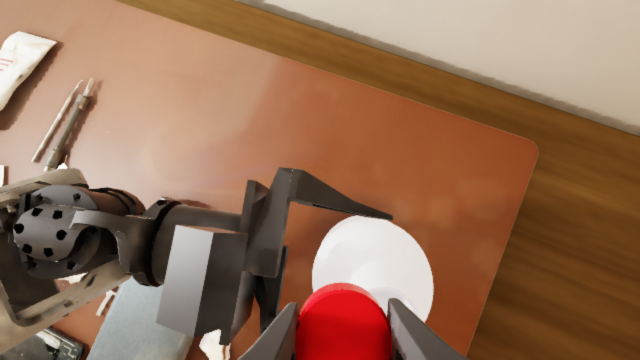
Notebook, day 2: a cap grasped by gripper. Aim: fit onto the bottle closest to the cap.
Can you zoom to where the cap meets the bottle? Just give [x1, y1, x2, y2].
[250, 140, 470, 360]
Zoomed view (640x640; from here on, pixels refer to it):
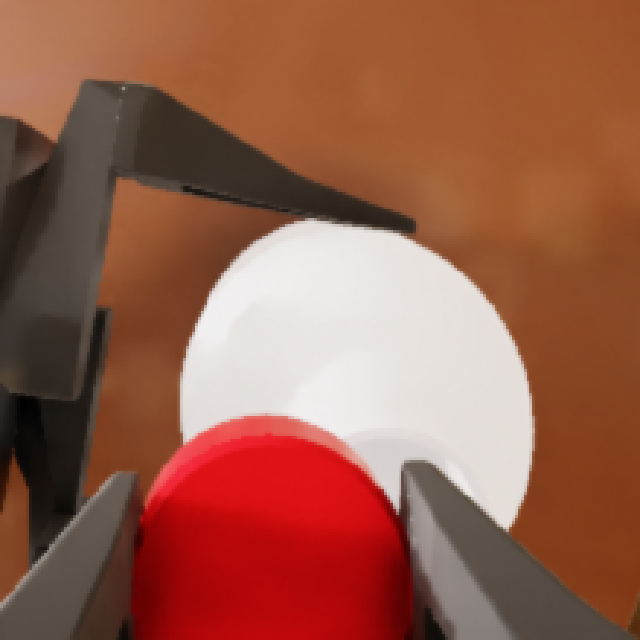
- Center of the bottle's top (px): [392, 528]
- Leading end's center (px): [267, 548]
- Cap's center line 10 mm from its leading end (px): [270, 573]
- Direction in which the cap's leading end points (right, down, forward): [0.03, 0.17, 0.98]
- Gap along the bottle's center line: 6.0 mm
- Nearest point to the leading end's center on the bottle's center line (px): [397, 543]
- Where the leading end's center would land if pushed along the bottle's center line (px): [268, 533]

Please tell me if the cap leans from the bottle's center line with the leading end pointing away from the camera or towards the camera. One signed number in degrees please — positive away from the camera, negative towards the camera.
2

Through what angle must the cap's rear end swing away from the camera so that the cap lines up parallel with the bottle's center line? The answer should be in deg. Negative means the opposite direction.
2
